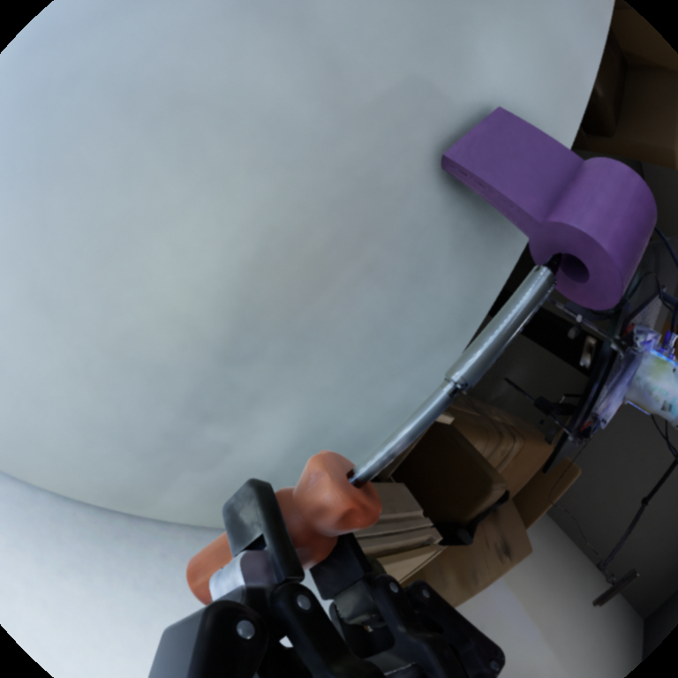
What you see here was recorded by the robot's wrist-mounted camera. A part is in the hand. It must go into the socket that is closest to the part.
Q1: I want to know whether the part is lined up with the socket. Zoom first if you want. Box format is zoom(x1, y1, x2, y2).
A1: zoom(490, 200, 620, 330)
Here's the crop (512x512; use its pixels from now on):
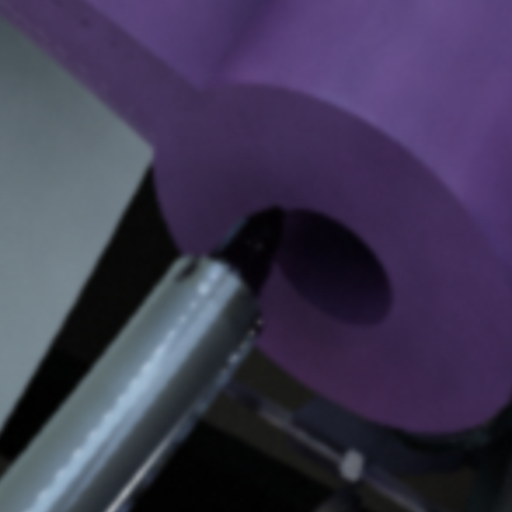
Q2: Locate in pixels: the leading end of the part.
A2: (280, 210)
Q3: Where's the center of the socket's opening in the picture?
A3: (329, 268)
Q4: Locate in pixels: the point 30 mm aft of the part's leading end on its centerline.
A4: (97, 455)
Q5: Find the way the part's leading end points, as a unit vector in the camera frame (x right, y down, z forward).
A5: [0.69, -0.72, -0.07]
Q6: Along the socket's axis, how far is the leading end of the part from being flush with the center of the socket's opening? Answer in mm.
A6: 0.7 mm
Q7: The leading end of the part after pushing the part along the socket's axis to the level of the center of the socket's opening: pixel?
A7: (284, 205)
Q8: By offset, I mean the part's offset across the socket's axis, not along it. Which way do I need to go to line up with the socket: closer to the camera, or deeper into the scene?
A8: Deeper into the scene.
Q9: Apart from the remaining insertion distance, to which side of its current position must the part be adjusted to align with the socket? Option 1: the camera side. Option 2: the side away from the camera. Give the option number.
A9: 2
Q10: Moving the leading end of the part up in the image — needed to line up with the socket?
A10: No
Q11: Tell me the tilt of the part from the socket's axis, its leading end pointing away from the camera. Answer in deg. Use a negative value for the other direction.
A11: 0
